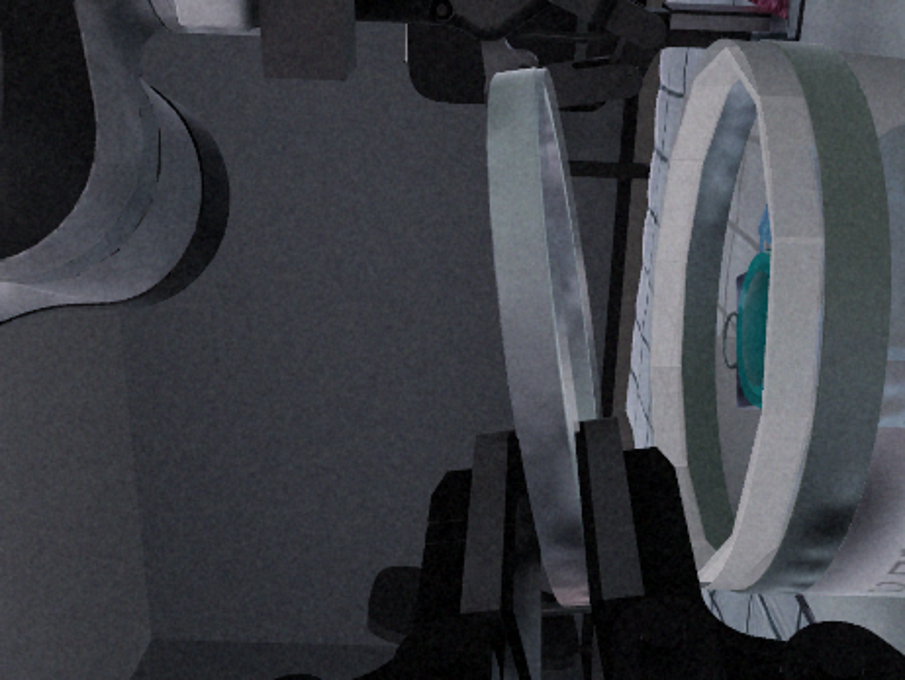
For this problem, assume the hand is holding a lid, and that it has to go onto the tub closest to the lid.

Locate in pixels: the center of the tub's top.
x=696, y=313
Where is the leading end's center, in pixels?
x=583, y=336
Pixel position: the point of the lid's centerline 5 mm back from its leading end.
x=558, y=339
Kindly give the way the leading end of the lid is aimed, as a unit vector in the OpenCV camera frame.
[0.98, -0.12, -0.13]
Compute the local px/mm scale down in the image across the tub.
5.4
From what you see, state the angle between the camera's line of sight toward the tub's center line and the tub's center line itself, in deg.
78
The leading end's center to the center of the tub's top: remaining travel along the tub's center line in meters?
0.0199 m
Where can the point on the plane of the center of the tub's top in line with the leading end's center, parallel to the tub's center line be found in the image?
x=685, y=340
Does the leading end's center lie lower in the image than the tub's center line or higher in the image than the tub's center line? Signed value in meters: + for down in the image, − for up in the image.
0.0052
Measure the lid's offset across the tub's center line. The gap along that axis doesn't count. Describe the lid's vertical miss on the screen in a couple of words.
Too far down
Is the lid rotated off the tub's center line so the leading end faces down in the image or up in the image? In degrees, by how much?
9 deg up
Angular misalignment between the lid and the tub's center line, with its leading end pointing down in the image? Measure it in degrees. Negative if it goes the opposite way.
-9
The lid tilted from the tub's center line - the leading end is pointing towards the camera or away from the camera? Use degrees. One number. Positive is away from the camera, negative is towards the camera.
-9
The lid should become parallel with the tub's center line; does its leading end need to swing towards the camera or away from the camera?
Away
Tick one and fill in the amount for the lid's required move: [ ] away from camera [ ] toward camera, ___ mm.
Toward camera, 9.5 mm
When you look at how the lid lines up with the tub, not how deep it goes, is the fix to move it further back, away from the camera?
No
